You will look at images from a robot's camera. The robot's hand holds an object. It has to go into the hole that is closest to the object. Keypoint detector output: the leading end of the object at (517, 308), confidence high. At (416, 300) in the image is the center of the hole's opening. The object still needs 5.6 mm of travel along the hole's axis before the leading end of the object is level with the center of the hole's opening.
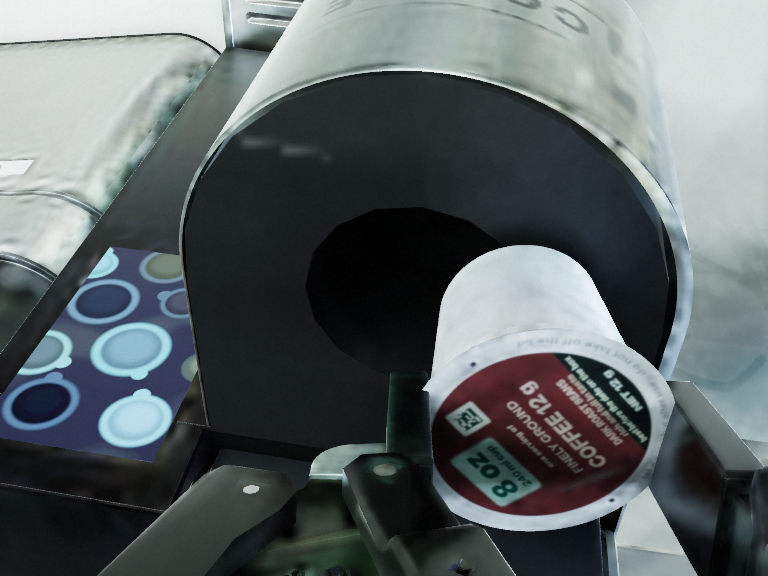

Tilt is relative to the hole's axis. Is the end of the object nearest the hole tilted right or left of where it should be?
left
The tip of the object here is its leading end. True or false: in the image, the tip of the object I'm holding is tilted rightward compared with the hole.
False
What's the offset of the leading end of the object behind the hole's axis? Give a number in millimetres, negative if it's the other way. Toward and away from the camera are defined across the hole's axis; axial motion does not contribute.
-7.2
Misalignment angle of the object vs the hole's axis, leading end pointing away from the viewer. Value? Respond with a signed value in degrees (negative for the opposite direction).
8
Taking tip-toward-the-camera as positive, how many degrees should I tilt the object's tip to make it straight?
8 degrees
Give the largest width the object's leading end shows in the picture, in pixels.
154
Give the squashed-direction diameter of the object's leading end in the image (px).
124
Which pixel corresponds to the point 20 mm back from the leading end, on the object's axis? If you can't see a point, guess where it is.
(526, 359)
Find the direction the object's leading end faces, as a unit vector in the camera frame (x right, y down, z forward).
[0.04, -0.53, 0.84]
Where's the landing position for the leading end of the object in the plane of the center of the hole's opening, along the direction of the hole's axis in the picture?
(518, 292)
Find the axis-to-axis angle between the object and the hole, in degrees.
11
